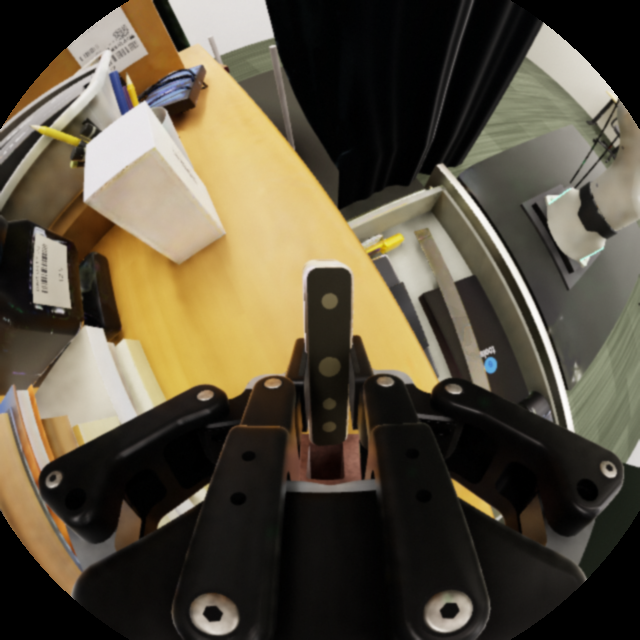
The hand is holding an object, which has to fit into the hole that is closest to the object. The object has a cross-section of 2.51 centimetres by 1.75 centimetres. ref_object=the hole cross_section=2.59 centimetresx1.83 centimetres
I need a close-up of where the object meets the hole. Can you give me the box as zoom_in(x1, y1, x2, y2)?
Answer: zoom_in(180, 200, 510, 530)
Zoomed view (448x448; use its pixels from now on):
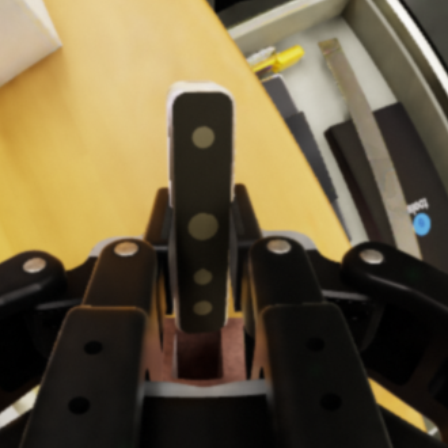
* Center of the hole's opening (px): [197, 353]
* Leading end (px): [198, 311]
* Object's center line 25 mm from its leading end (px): [198, 256]
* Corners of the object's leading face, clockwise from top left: [176, 292], [213, 290], [223, 333], [180, 336]
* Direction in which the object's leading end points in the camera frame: [0.01, 0.95, 0.31]
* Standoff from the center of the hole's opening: 14.4 mm
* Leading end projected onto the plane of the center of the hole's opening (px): [197, 337]
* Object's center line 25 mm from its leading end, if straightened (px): [198, 256]
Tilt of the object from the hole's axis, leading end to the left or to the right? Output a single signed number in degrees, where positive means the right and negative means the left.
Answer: 0.5
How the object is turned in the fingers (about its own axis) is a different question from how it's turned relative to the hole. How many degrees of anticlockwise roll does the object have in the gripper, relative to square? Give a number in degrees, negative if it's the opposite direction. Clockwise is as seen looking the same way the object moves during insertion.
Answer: 6.3
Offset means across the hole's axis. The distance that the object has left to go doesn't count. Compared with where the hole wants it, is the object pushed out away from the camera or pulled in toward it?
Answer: Pushed out
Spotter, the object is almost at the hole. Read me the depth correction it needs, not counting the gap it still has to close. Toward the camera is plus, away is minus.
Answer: +8.4 mm
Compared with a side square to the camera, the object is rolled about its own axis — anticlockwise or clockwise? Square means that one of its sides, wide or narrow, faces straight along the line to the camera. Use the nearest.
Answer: Anticlockwise
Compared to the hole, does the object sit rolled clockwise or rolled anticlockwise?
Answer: Anticlockwise
